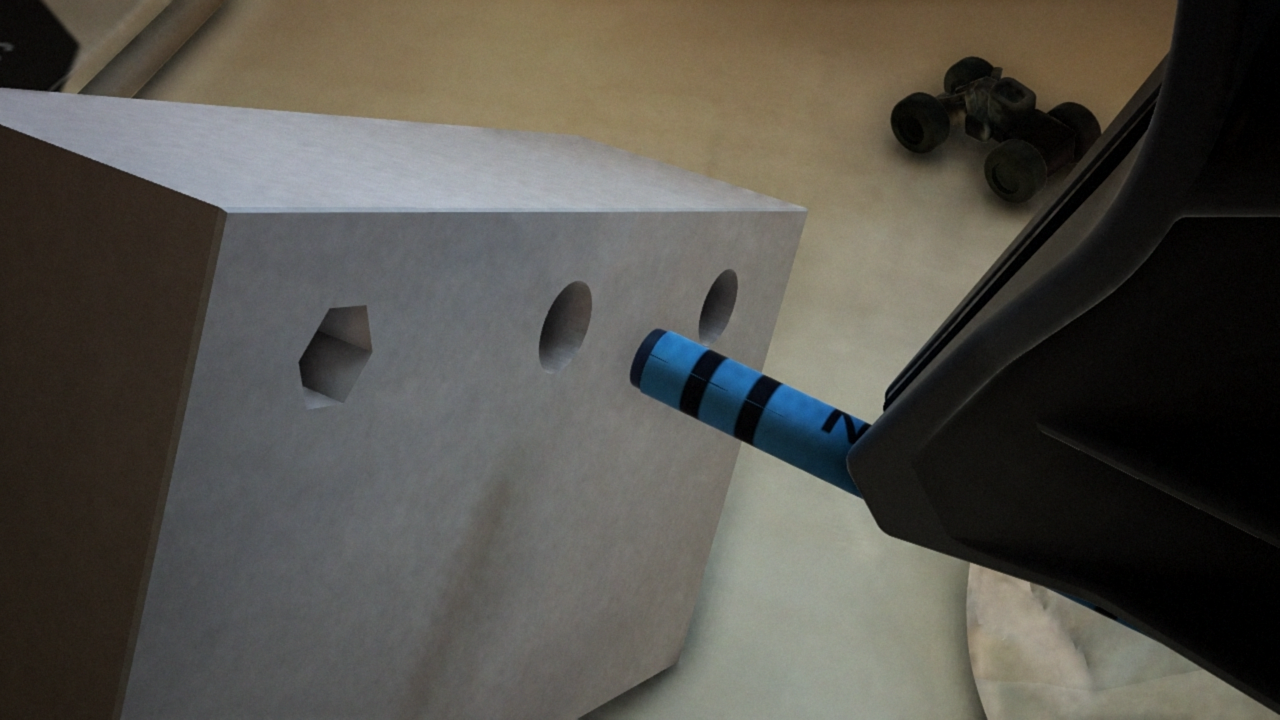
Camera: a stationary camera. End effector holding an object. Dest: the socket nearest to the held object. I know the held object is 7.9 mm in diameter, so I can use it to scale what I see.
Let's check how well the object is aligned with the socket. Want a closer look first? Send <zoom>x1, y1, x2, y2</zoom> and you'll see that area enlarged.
<zoom>390, 130, 780, 520</zoom>
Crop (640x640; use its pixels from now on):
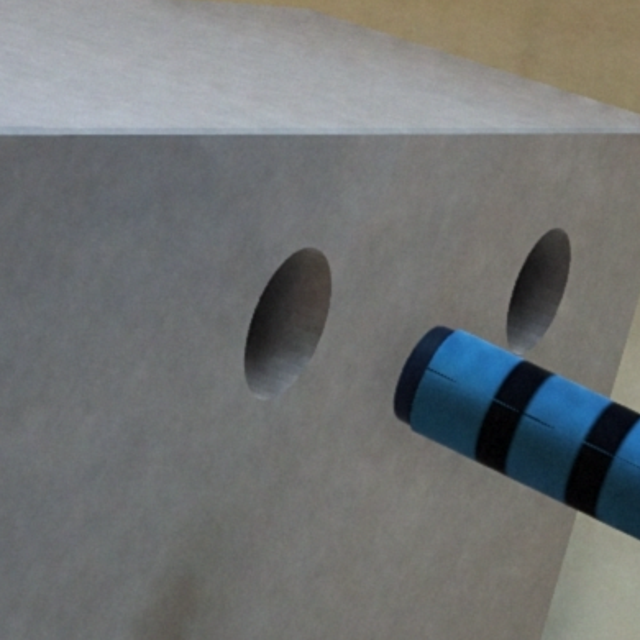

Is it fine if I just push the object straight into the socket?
No. Swing the object's rear end 5° up in the image and 7° towards the camera, pivoting on its leading end. Then slide it straight in.

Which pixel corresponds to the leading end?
(416, 370)

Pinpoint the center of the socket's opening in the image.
(288, 323)

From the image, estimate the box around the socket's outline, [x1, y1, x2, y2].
[244, 247, 331, 399]

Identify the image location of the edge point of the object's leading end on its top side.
(438, 323)

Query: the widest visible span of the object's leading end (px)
105 px

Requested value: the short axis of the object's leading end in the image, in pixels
30 px

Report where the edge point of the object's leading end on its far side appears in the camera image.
(430, 375)

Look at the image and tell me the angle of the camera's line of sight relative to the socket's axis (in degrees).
64°

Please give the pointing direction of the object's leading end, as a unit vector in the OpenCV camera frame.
[-0.86, -0.41, 0.29]

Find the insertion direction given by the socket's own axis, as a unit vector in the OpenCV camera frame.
[-0.86, -0.32, 0.40]

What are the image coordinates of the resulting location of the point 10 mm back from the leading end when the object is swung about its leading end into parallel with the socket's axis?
(540, 417)

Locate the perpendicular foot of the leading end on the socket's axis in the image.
(417, 372)
